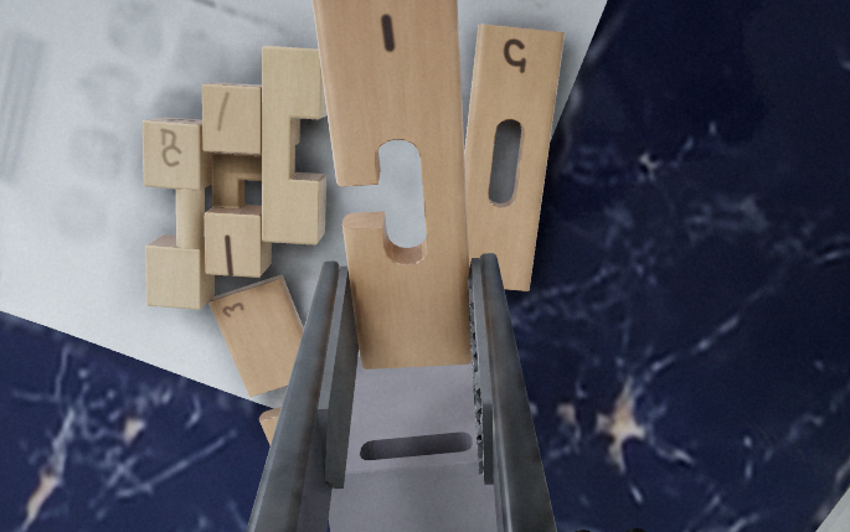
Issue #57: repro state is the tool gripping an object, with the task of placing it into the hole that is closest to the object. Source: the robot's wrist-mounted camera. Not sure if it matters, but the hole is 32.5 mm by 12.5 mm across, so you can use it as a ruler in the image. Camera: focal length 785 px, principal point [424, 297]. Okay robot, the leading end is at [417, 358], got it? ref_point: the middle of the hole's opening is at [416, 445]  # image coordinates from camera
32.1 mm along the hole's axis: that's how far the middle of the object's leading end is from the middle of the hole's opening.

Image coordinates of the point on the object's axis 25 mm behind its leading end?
[409, 273]
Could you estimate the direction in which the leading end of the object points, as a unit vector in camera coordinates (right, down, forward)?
[0.07, 0.86, 0.51]
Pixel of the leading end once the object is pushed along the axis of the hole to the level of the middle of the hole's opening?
[430, 468]
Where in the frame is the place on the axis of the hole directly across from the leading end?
[403, 341]
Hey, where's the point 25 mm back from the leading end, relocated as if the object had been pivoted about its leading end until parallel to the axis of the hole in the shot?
[406, 264]
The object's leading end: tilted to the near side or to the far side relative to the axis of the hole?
Far side
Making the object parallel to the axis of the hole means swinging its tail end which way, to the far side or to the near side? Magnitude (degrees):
14 degrees to the far side
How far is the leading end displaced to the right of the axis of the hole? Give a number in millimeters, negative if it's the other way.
3.3
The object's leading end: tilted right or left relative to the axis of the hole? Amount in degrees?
1 degree left
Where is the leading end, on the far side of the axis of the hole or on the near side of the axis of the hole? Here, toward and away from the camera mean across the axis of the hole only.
Near side
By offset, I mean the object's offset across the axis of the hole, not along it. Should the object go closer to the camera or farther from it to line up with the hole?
Farther
